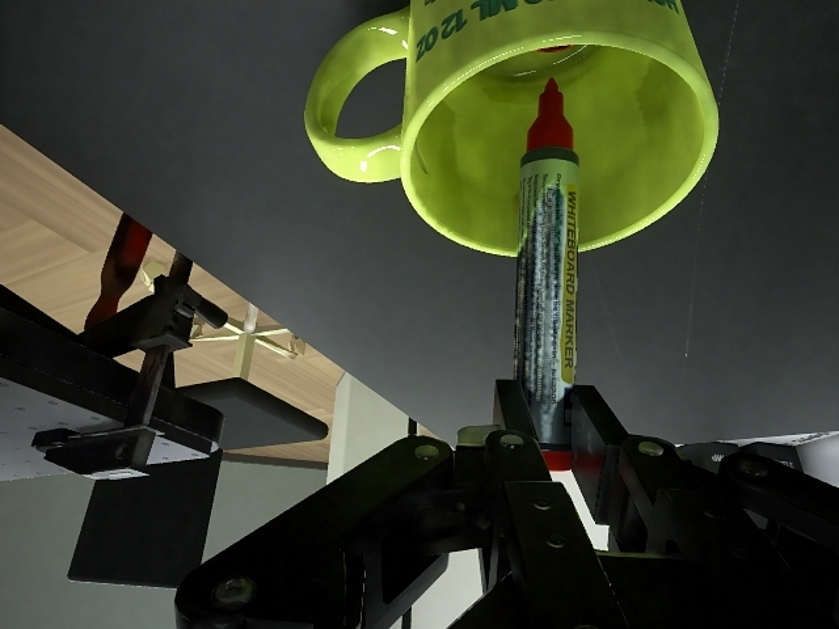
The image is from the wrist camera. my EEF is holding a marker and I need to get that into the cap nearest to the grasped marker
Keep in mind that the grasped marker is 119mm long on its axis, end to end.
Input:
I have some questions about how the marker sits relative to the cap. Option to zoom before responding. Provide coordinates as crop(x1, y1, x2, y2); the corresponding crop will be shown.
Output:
crop(420, 0, 670, 250)
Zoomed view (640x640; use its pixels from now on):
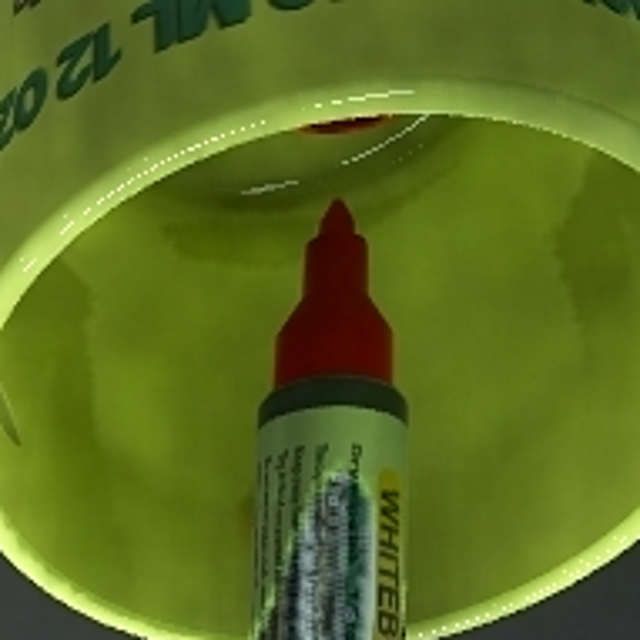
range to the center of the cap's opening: 20.5 cm

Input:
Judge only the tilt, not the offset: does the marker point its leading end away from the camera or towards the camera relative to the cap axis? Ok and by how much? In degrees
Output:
11° away

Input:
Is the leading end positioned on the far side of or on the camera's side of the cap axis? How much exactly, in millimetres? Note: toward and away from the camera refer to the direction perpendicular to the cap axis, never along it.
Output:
5 mm to the camera's side
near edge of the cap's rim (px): x=339, y=76
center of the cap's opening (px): x=339, y=104
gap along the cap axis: 14 mm
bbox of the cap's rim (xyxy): [278, 76, 401, 130]
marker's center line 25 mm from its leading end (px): x=332, y=393

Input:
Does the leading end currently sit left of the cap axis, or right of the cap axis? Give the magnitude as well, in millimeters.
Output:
0 mm
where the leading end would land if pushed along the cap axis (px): x=340, y=87
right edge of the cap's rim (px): x=401, y=99
